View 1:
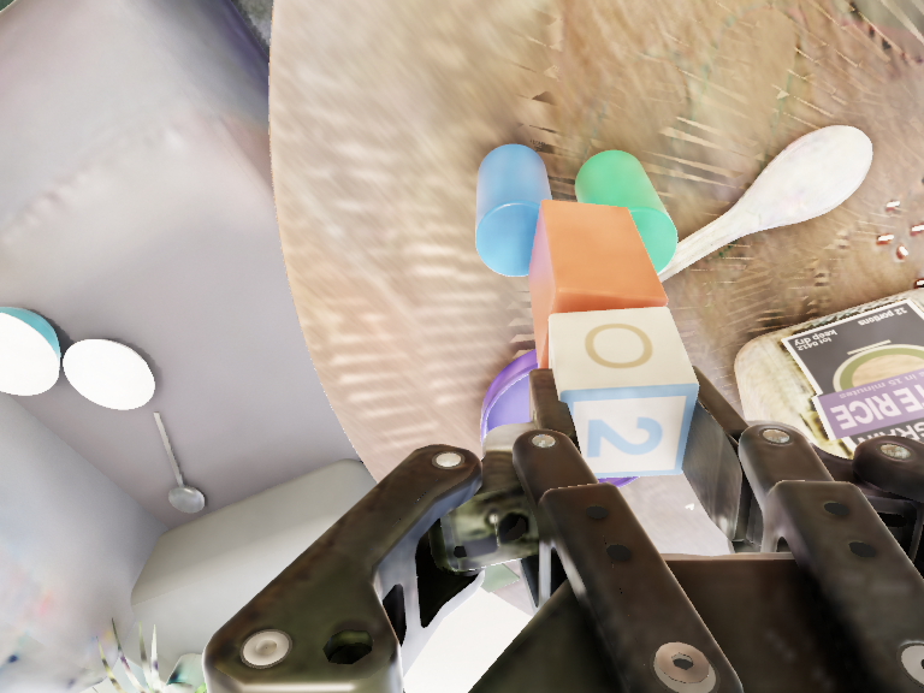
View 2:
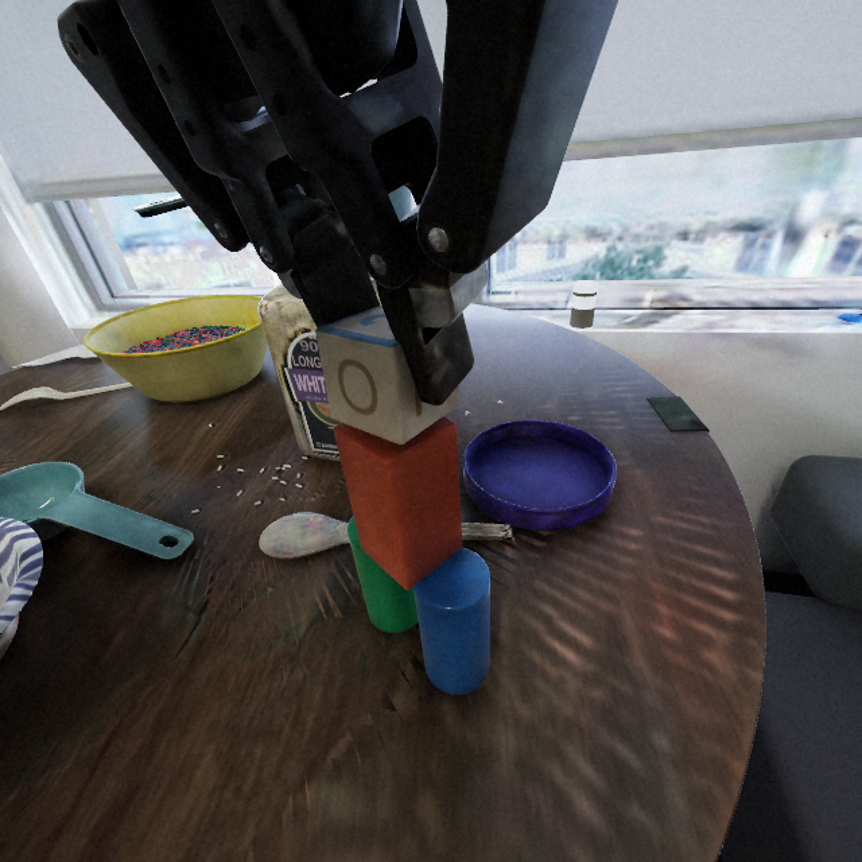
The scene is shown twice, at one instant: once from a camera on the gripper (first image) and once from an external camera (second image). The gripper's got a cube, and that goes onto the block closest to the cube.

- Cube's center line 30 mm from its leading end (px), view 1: (625, 435)
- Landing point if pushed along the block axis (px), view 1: (603, 348)
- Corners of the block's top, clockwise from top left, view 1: (556, 287), (670, 299), (641, 388), (537, 378)
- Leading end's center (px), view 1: (605, 354)
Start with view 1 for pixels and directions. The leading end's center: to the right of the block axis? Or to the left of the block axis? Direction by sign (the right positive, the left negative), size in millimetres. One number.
0.2
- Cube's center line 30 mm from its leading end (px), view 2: (387, 322)
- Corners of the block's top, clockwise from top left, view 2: (330, 426), (400, 393), (458, 421), (385, 463)
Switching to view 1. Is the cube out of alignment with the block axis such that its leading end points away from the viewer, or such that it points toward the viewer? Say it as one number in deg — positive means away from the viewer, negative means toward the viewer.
-3
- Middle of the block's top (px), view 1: (601, 340)
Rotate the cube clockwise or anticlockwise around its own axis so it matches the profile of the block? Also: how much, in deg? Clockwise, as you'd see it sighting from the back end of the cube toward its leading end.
Clockwise, 11 deg
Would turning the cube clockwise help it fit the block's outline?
Yes.
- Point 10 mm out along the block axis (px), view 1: (606, 362)
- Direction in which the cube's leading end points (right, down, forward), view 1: [0.02, -0.62, 0.78]
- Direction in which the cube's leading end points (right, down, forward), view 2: [0.05, 0.86, 0.51]
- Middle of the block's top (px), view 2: (393, 423)
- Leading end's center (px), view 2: (396, 412)
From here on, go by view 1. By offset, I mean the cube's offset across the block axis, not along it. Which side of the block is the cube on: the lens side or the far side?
the far side
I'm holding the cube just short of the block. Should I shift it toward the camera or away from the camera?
I should shift it toward the camera.
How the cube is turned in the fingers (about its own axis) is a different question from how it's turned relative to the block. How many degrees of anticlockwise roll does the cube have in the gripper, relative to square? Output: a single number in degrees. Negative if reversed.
3
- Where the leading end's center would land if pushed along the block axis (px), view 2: (397, 419)
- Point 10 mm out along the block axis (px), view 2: (389, 397)
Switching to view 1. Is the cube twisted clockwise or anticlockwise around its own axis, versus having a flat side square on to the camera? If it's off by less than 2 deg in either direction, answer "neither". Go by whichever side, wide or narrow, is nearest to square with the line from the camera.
Clockwise
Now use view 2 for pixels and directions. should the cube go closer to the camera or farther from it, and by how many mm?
closer to the camera, 2.6 mm
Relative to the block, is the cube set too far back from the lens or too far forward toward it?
Too far back from the lens, 2.6 mm.
